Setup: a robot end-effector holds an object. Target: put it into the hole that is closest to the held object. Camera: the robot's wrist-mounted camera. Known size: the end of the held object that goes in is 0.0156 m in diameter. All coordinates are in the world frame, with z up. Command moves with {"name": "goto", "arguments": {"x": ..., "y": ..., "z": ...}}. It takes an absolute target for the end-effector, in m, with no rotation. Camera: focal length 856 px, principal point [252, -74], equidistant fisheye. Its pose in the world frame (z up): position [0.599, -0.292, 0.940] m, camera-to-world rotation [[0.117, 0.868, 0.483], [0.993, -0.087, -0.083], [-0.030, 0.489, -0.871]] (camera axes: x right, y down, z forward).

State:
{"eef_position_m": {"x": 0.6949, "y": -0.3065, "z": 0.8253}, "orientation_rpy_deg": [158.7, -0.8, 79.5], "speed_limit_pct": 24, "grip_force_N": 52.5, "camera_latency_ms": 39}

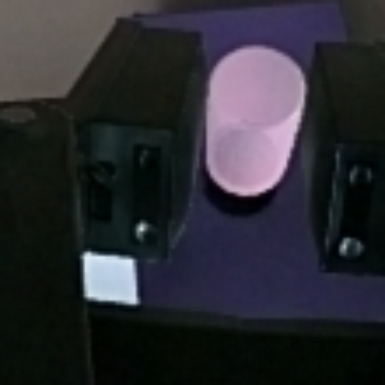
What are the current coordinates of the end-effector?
{"x": 0.6949, "y": -0.3065, "z": 0.8253}

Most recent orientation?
[158.7, -0.8, 79.5]

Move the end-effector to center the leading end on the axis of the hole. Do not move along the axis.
{"name": "goto", "arguments": {"x": 0.6938, "y": -0.3066, "z": 0.8230}}
